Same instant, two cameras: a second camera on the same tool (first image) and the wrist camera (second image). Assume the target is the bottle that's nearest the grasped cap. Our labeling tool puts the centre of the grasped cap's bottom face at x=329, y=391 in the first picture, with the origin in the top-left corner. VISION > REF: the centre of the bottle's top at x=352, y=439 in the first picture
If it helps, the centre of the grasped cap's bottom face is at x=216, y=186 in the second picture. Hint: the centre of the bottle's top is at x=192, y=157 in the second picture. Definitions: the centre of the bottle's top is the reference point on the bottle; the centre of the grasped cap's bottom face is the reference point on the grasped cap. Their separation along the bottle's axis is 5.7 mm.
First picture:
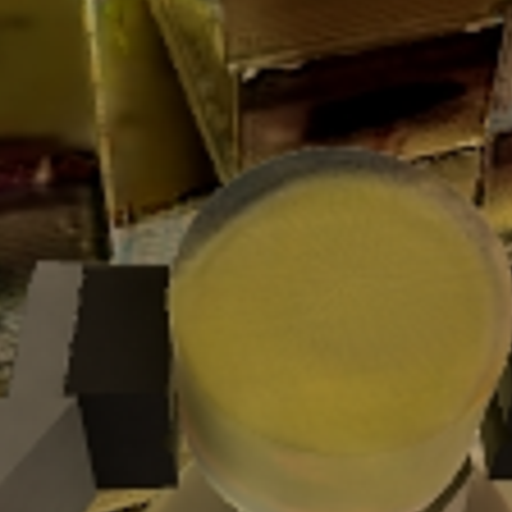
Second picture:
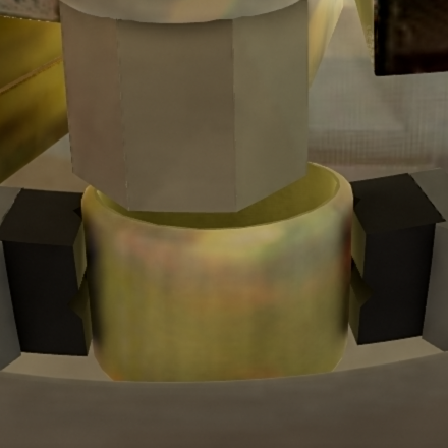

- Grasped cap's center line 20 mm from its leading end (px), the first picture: x=341, y=305
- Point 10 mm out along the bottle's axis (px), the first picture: x=358, y=388
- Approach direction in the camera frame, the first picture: [-0.08, 0.75, 0.66]
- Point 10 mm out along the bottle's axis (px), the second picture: x=195, y=225
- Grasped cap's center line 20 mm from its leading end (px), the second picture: x=219, y=317
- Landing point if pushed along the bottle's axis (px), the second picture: x=215, y=147
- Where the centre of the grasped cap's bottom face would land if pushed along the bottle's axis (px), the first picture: x=327, y=419

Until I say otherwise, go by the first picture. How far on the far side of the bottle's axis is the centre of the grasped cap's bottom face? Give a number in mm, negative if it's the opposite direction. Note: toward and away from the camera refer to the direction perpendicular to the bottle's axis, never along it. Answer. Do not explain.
2.4

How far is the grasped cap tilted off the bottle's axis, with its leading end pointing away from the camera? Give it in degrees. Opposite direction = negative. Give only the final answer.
10
